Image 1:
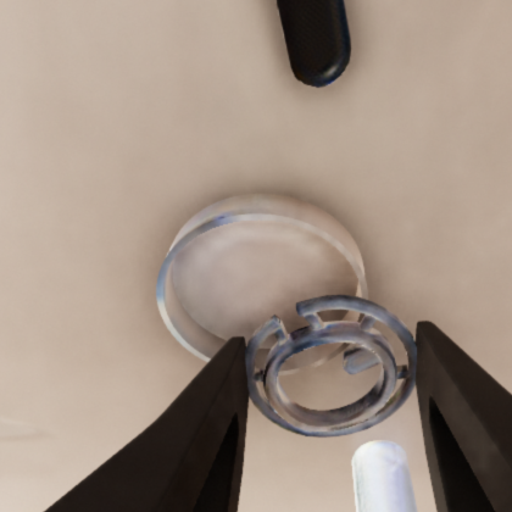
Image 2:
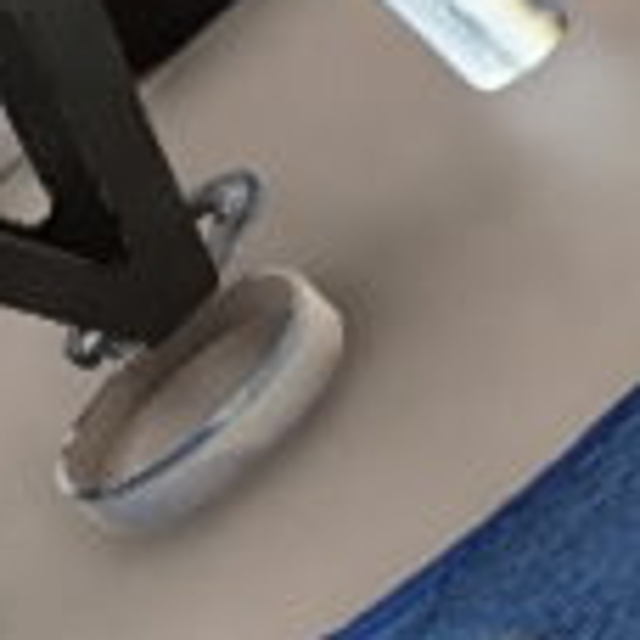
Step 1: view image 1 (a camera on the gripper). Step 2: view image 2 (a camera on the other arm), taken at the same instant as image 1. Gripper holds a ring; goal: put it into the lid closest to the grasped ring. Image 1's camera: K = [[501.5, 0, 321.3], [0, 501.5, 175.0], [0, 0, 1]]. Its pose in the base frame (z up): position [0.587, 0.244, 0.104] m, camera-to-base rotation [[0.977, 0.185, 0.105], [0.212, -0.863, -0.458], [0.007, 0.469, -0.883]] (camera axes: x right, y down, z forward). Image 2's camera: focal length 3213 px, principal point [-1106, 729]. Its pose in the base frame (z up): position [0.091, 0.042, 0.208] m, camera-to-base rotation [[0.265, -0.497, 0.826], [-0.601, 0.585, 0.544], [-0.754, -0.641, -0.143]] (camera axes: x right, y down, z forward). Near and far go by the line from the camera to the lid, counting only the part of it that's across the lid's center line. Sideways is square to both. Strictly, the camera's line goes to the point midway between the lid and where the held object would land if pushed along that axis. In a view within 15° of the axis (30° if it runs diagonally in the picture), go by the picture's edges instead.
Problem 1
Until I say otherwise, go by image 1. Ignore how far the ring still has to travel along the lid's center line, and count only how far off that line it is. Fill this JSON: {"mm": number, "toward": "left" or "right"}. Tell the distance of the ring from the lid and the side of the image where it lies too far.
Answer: {"mm": 15, "toward": "right"}
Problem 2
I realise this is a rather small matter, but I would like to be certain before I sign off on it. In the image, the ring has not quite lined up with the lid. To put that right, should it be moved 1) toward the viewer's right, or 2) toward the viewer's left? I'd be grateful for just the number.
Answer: 2
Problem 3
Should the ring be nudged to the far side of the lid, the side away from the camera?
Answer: No
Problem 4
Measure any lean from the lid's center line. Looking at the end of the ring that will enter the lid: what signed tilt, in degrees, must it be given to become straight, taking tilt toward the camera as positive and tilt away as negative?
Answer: 4°
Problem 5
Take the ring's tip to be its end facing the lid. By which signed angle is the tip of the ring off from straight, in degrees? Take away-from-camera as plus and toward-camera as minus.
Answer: +4°
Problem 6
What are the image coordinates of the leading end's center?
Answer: [327, 365]
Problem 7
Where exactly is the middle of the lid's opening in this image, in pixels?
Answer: [263, 302]
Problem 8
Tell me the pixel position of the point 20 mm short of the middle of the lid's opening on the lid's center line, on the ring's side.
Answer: [252, 375]
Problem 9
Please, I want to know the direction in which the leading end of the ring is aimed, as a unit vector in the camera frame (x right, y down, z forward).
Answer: [-0.01, -0.41, 0.91]
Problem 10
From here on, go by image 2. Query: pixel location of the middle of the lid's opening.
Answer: [176, 382]
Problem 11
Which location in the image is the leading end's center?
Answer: [168, 277]
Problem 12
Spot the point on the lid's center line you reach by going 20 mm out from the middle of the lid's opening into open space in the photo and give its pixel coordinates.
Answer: [87, 298]
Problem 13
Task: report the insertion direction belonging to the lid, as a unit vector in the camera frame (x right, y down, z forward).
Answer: [0.75, 0.64, 0.14]
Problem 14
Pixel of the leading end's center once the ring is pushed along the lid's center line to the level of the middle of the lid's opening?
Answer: [206, 312]
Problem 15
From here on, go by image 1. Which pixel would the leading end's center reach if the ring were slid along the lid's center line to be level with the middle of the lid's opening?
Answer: [327, 336]
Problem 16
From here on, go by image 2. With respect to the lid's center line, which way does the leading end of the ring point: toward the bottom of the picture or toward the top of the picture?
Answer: Up
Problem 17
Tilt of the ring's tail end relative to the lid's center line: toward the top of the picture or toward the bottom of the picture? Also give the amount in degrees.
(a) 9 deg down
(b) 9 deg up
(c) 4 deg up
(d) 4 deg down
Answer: d
